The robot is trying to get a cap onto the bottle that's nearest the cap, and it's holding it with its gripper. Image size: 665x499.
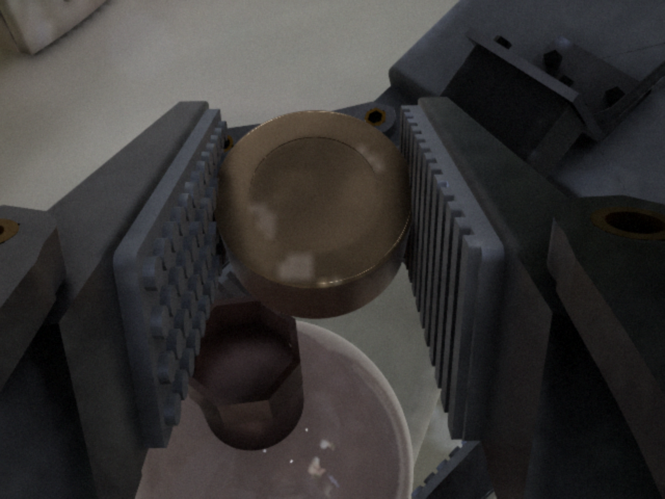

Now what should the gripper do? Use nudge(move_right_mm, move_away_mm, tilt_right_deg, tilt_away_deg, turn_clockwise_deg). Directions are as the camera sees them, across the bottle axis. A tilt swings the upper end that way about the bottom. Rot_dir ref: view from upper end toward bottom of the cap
nudge(-16.2, -4.8, 2, 10, 0)
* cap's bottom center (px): [316, 235]
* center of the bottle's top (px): [239, 347]
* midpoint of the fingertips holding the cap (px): [314, 175]
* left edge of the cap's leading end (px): [227, 249]
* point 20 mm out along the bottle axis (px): [224, 292]
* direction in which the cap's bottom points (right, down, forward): [0.00, 0.41, 0.91]
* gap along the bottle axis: 25 mm
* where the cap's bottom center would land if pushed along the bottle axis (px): [320, 311]
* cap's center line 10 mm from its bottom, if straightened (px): [314, 196]
